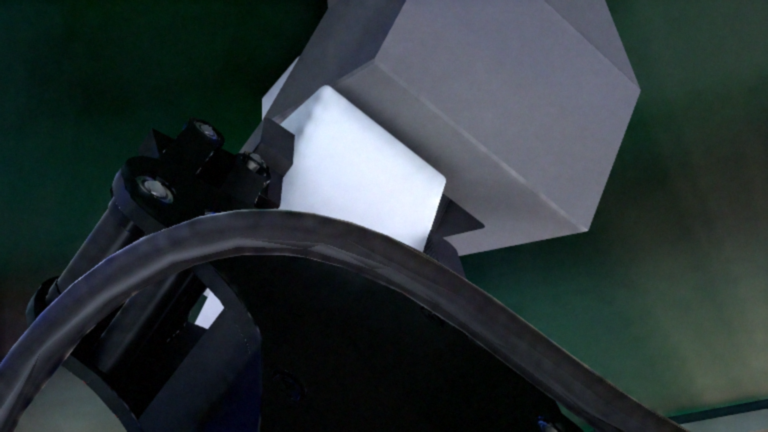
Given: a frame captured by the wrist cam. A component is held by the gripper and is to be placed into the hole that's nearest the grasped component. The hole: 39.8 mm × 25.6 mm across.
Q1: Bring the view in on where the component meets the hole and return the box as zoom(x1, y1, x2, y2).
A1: zoom(110, 0, 510, 400)
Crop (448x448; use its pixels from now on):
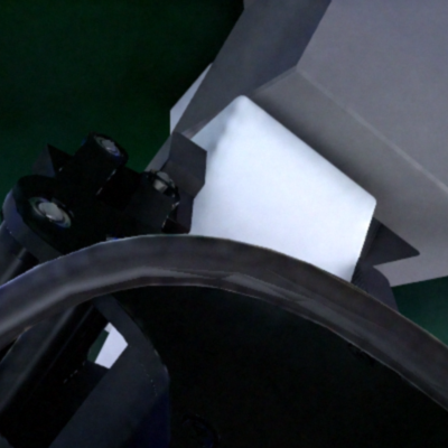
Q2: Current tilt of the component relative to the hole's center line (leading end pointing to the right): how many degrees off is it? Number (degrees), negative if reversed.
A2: -4
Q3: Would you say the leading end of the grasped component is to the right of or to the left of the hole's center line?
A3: left
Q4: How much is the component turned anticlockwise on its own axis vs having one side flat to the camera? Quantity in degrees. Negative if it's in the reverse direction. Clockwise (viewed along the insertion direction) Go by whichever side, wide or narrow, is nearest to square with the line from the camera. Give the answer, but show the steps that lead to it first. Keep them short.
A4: Across its leading end, its midline runs from x=211, y=118 to x=346, y=221
Square to the camera, that would run from x=199, y=137 to x=361, y=205
So it's rolled about 21° clockwise
Answer: -21
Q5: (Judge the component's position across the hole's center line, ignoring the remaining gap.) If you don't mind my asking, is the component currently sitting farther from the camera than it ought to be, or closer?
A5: closer
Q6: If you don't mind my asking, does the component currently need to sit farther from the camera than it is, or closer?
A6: farther
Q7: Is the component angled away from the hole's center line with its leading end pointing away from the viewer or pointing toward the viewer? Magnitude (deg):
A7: 16 degrees away
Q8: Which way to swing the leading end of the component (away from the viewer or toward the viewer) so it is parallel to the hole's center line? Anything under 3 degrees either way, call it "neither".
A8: toward
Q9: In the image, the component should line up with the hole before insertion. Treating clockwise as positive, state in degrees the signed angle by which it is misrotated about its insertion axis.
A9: -2°
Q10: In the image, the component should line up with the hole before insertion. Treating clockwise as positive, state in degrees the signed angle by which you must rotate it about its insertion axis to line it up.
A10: +2°
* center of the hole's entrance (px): x=327, y=215
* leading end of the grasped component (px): x=281, y=171
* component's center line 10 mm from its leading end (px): x=267, y=204
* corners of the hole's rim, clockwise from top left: x=234, y=177, x=289, y=152, x=423, y=254, x=359, y=269
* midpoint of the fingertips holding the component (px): x=256, y=249
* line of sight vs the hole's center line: 65 degrees
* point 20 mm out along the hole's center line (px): x=291, y=288
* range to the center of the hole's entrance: 22.8 cm
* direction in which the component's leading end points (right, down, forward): [0.27, -0.73, 0.63]
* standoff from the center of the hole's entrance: 4.5 mm
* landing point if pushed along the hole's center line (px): x=289, y=154
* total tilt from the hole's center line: 17 degrees
